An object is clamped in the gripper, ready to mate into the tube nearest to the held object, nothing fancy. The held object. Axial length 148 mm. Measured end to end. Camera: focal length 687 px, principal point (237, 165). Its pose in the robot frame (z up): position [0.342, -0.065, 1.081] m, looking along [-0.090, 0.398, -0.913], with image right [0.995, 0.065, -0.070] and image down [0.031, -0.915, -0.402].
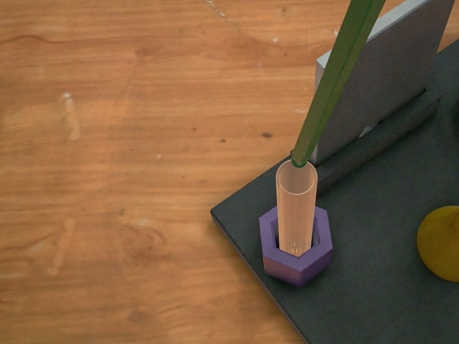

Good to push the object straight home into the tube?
Not yet. Swing the object's back end 6.6° to the left and 7.0° away from the viewer, pivoting on its lower end. Then guide it straight in.
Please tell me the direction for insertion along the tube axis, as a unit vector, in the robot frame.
[0.00, 0.00, -1.00]
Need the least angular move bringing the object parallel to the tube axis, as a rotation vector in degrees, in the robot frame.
[-7, -7, 0]
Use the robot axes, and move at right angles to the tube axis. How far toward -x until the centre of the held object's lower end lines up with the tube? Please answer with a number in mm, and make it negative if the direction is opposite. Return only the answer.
0
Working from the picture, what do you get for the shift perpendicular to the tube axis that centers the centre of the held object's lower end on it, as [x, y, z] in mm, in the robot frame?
[-0.3, 0.4, 0.0]
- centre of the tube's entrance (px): (296, 177)
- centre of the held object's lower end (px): (298, 162)
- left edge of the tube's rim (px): (279, 176)
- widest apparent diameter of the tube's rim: 35 px
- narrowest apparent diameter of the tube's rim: 32 px
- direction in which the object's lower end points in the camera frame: [-0.04, 0.28, 0.96]
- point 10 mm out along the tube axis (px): (296, 163)
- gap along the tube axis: 12 mm
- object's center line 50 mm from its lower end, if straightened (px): (300, 70)
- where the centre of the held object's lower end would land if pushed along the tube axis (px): (297, 178)
